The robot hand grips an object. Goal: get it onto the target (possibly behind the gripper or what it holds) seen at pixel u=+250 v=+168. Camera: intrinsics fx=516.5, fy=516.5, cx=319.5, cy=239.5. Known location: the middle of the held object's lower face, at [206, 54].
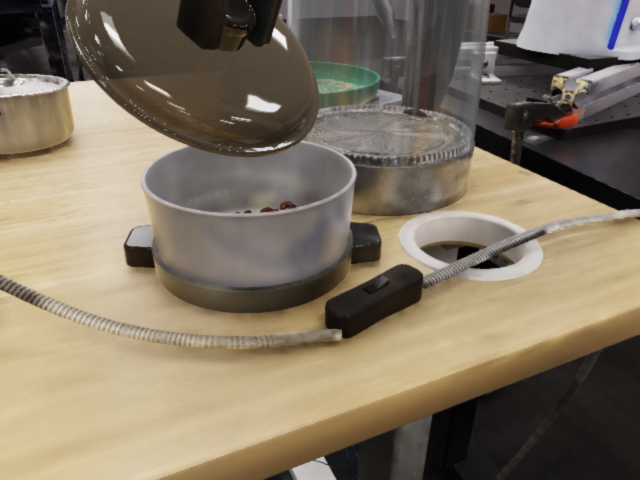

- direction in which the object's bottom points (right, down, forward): [-0.50, 0.49, 0.72]
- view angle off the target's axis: 69 deg
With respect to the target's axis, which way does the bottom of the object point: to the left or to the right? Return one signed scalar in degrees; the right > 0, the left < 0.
-25
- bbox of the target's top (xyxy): [141, 136, 356, 215]
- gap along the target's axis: 68.0 mm
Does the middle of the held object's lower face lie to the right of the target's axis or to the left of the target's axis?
left
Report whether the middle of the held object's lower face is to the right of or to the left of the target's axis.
left
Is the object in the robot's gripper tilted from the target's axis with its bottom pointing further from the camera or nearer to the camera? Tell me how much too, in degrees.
further, 31 deg
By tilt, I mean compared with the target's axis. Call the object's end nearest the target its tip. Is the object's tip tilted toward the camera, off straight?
No.
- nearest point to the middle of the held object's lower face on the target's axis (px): [243, 46]
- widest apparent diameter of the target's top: 215 px
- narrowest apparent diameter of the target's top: 78 px
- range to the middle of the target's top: 30.8 cm
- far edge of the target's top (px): [245, 136]
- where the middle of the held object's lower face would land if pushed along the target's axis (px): [218, 186]
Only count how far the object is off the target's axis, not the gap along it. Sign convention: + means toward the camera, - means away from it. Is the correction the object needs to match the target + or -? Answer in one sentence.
The correction is -.
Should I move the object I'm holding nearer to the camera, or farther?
I should move it farther.
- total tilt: 39 deg
